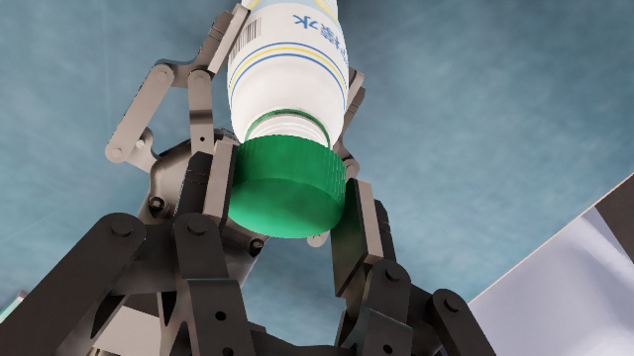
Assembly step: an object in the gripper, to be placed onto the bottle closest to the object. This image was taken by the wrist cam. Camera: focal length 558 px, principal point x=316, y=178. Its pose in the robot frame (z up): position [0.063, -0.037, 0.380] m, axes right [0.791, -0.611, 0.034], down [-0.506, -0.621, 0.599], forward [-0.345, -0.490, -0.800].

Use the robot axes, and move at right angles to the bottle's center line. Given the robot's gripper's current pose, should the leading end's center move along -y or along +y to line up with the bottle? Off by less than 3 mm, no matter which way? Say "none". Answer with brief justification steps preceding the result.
Move right ≈ 0.0 mm, along [0.76, -0.65, 0.00]
Move farther from the camera ≈ 19.8 mm, along [-0.65, -0.76, 0.00]
y: 0.0 × -0.65 + 19.8 × -0.76 = -15.0 mm
Answer: -y

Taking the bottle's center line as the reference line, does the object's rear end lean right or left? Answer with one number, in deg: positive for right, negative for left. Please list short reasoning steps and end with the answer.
Leading end at x=287, y=170
10 mm back along its center line: x=284, y=194
If it were straight, that would be at x=286, y=187
The difference has a component of 2.6 px left
At about 2.93 px/mm, that's 2.6 / 2.93 = 0.9 mm
Its rear end leans asin(0.9 / 10) = 5° that way, so its leading end points right
Answer: -5

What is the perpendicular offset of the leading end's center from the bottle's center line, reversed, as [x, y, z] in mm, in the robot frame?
[-12.8, -15.1, 0.0]

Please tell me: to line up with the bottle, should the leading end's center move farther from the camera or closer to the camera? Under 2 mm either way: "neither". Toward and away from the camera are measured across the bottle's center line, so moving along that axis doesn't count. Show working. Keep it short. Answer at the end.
Leading end at x=287, y=170, bottle at x=287, y=167
Gap along the axis ≈ 29.4 mm
Pushed straight on, it lands at x=287, y=127
Its miss has a component of 40.5 px closer to the camera
Scale that way ≈ 2.05 px/mm
Offset = 40.5 / 2.05 = 19.8 mm
Answer: farther

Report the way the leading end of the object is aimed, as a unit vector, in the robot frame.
[0.29, 0.20, -0.94]

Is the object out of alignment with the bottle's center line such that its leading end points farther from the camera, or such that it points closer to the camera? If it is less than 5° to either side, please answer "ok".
closer

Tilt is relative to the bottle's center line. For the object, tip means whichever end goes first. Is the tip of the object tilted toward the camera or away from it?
toward

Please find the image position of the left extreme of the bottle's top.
x=245, y=166

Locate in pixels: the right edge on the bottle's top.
x=328, y=168

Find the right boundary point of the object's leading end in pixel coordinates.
x=346, y=176

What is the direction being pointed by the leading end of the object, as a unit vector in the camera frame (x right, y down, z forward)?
[0.07, -0.83, 0.55]

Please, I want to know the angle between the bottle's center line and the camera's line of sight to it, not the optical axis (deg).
36°
